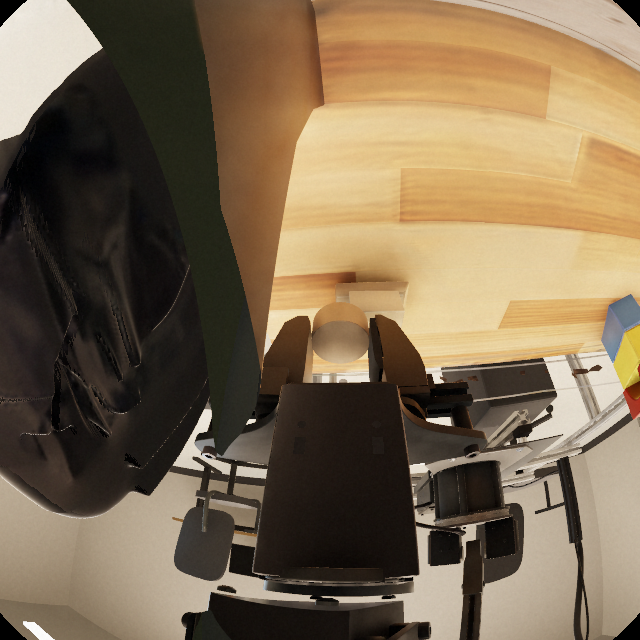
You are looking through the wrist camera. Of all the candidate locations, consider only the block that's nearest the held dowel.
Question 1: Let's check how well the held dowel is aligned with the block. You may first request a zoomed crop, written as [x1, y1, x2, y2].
[220, 210, 430, 420]
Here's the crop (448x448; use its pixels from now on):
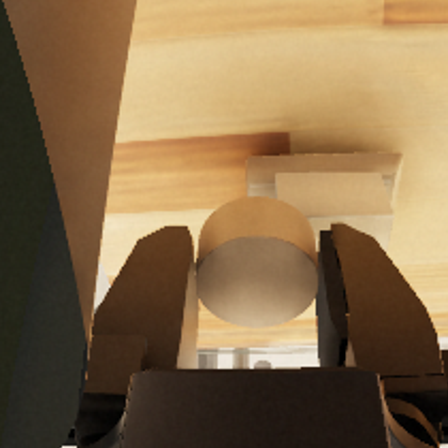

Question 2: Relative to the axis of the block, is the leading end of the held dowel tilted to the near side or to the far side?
Far side

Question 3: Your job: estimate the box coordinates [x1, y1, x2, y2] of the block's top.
[275, 215, 395, 289]

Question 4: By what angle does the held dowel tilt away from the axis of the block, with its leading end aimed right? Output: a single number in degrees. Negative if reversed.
-1

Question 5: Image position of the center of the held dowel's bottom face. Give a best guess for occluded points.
x=256, y=243

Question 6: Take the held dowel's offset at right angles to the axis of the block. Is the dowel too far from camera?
No

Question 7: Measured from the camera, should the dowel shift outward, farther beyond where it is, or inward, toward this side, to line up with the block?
Outward

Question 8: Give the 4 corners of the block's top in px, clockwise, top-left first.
x=275, y=216, x=395, y=215, x=380, y=288, x=275, y=289

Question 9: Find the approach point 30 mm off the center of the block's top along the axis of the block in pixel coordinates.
x=340, y=355

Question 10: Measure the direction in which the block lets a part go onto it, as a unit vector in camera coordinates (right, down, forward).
[0.05, -0.75, 0.66]

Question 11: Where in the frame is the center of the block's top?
x=332, y=255

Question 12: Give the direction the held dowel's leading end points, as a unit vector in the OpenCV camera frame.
[0.05, -0.62, 0.78]

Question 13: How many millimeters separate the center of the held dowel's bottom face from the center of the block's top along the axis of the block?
9.3 mm

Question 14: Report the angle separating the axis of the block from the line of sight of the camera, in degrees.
51°

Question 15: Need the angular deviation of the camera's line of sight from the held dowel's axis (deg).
39°

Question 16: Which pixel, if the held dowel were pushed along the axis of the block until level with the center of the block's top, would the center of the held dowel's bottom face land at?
x=257, y=213

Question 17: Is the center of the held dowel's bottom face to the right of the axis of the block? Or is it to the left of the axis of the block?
Left

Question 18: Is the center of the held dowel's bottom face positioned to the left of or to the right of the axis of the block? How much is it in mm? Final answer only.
Left, 18.2 mm
